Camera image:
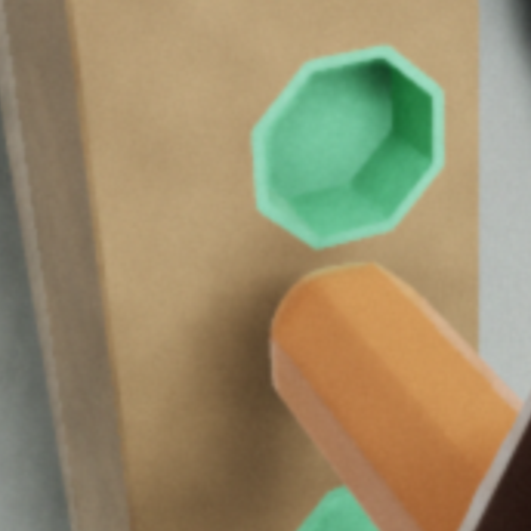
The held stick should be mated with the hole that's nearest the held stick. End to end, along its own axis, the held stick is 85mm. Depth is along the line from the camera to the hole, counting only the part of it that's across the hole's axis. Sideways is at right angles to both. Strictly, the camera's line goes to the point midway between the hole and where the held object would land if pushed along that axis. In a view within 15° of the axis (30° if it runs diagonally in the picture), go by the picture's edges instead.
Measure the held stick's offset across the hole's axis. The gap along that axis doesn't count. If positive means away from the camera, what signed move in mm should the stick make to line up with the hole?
-2.8 mm
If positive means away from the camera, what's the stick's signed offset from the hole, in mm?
+2.8 mm
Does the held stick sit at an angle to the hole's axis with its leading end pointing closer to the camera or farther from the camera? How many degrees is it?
0°
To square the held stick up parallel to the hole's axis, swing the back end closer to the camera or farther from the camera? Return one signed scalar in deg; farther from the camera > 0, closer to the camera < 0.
0
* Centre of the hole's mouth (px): (351, 148)
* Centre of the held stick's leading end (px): (322, 311)
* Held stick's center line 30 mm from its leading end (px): (449, 461)
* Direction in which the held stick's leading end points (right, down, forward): [-0.42, -0.40, 0.82]
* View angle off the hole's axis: 34°
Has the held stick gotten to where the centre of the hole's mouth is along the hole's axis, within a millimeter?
No
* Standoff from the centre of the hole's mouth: 15.2 mm
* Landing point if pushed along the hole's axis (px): (271, 251)
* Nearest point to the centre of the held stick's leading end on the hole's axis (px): (408, 202)
